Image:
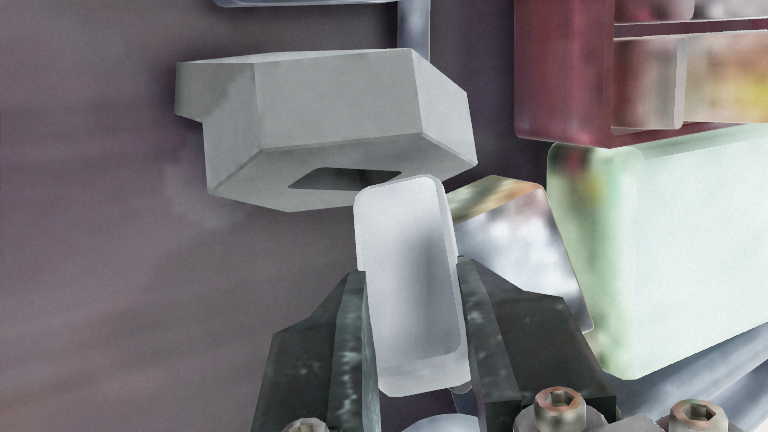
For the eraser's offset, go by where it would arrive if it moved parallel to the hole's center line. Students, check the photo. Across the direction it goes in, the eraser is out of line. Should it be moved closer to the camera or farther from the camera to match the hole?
Farther
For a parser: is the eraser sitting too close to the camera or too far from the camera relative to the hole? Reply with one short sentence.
It is too close to the camera.
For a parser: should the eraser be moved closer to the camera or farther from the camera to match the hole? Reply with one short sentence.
It should be moved farther from the camera.
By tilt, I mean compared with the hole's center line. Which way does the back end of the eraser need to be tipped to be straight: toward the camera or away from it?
The back end needs to be tipped away from the camera.
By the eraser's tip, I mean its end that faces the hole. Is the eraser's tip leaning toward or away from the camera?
It's leaning away from the camera.
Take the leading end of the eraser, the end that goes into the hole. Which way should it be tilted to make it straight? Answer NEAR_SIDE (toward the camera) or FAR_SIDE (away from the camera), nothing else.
NEAR_SIDE
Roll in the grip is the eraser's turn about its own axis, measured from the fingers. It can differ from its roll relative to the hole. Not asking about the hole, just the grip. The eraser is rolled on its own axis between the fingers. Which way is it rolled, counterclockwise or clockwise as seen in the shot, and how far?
Counterclockwise, 7.7°
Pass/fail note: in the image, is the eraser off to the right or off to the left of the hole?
Off to the right
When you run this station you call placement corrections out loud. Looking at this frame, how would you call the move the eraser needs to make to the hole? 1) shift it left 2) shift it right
1
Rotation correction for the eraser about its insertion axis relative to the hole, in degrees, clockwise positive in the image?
+43.2
